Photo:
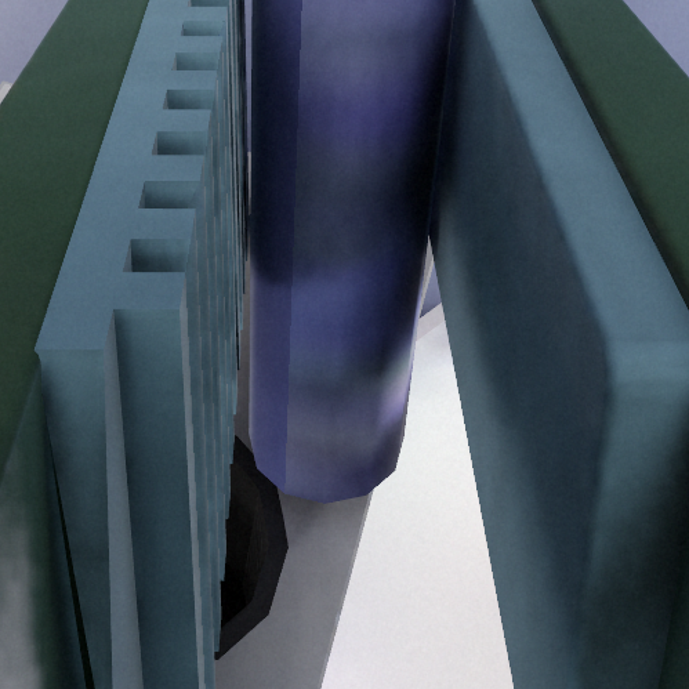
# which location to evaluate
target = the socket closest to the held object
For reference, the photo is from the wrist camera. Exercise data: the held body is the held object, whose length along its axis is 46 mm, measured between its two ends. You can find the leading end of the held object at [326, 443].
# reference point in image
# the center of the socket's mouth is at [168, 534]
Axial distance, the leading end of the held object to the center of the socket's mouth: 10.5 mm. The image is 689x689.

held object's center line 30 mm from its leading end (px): [342, 135]
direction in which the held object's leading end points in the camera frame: [-0.02, 0.83, 0.56]
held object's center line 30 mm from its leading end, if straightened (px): [387, 185]
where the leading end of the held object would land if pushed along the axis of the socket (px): [310, 509]
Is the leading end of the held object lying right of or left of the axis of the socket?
right
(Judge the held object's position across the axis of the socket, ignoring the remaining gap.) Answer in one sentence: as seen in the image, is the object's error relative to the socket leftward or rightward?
Its error is rightward.
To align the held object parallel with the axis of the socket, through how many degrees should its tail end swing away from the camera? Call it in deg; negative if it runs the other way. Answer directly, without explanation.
-8
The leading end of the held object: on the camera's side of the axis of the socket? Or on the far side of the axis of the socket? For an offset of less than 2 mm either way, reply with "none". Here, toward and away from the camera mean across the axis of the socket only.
far side
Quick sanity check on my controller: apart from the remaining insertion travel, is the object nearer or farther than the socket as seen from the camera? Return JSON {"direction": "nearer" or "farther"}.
{"direction": "farther"}
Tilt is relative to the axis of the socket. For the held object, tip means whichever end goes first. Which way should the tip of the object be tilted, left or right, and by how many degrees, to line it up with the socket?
Left, 6 degrees
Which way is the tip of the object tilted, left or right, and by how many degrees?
Right, 6 degrees
